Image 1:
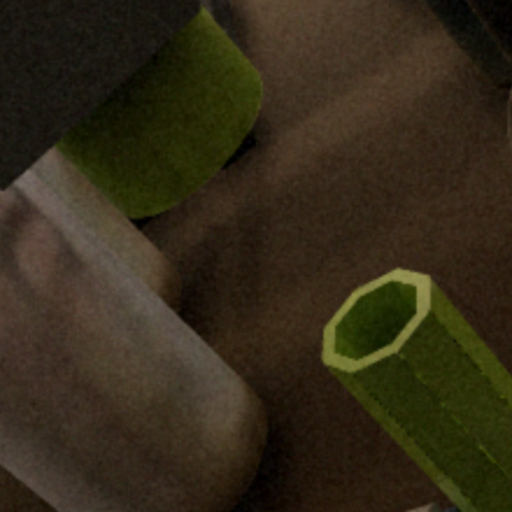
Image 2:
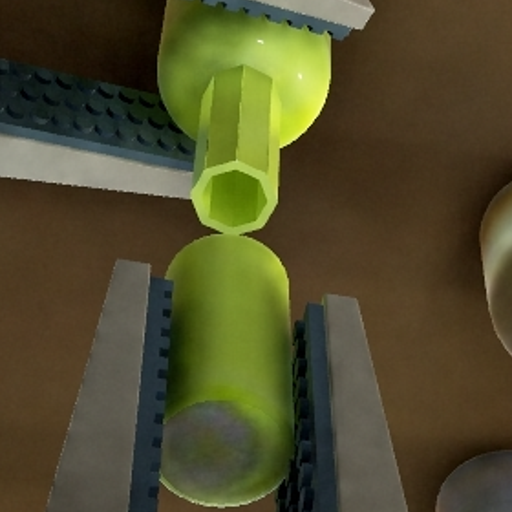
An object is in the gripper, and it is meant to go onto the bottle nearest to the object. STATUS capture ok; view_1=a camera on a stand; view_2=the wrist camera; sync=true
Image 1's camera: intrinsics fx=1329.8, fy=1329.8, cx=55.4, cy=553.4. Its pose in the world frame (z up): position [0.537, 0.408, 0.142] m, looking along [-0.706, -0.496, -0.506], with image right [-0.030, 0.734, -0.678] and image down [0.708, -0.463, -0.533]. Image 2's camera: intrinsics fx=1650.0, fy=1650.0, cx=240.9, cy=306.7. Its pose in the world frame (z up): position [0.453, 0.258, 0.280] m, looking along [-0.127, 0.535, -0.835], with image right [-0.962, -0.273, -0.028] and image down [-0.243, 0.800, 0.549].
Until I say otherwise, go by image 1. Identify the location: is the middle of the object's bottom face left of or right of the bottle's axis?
left

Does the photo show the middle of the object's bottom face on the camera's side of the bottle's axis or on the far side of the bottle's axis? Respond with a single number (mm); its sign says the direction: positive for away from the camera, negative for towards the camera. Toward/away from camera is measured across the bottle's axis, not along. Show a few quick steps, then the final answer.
Image 1: leading end at (192, 148), bottle at (374, 319)
Image 2: leading end at (226, 284), bottle at (234, 198)
Let g be the gap along the axis, d the offset away from image 1's camera, and s the offset to the right in image 1
s ≈ -1.8 mm
In image 1 it looks 22.1 mm out along the axis: 0.83 g + 0.55 d = 22.1
In image 2 it looks -0.3 mm across the axis (right is positive): 1.0 d + 0.07 s = -0.3
Solving: g = 26.7 mm, d = -0.2 mm
=> -0.2

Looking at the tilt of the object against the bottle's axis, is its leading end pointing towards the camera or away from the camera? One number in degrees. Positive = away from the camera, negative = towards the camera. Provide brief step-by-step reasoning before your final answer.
If it were straight, the object would be seen about 67° from end-on
It's seen about 68° from end-on
Its back end leans 68 - 67 = 1° away from the camera, so its leading end points towards the camera
=> -1
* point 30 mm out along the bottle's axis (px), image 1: (182, 105)
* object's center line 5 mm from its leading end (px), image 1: (155, 108)
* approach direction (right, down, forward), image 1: [0.68, 0.53, 0.51]
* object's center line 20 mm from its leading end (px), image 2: (223, 370)
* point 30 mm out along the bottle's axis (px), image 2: (226, 310)
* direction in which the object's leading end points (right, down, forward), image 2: [0.01, -0.54, 0.84]
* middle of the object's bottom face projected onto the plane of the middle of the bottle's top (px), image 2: (232, 187)
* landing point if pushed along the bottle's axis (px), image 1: (360, 333)

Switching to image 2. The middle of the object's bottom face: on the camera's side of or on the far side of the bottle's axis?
camera's side
